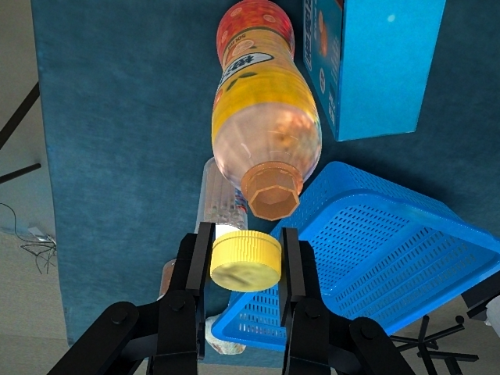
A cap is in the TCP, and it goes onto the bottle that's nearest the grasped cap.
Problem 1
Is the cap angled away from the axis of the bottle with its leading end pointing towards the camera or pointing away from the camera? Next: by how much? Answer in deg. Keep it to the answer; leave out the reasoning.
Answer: towards, 6 degrees
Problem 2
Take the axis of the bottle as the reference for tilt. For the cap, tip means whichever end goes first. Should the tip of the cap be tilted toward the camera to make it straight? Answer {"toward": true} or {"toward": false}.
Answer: {"toward": false}
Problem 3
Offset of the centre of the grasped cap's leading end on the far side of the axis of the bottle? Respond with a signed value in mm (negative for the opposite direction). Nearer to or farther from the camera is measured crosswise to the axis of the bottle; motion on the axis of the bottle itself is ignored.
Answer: 3
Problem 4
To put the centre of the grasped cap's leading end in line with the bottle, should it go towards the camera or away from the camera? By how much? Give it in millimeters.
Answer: towards, 3 mm
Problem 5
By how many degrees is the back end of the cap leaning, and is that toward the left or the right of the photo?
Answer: 5°, toward the left.
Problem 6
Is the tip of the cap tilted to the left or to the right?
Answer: The tip is tilted to the right.
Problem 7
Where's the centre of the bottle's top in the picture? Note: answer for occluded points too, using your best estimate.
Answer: [274, 203]
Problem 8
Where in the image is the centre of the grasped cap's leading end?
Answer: [247, 248]
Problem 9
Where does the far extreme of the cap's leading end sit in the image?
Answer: [250, 265]
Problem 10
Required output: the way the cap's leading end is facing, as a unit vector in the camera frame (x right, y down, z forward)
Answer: [0.03, -0.76, 0.64]
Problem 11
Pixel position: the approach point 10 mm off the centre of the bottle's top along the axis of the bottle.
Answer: [276, 219]
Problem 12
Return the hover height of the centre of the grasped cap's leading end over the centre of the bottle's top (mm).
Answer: 23 mm
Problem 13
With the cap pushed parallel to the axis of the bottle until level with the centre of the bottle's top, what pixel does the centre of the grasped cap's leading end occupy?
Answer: [244, 210]
